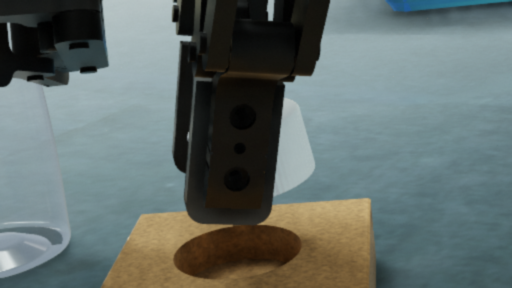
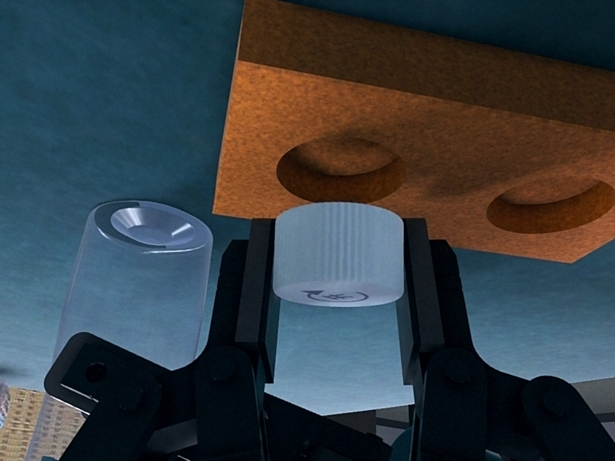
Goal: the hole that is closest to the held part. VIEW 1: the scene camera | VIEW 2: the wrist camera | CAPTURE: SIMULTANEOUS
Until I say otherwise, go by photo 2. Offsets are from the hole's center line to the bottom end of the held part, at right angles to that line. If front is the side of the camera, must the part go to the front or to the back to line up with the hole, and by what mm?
To the back, 8.8 mm.

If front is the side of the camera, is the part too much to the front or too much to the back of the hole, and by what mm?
Too much to the front, 8.8 mm.

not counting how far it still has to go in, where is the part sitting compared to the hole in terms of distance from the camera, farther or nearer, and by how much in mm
nearer, 8.8 mm

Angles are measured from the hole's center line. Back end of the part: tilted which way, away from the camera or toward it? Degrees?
Away from the camera, 8°
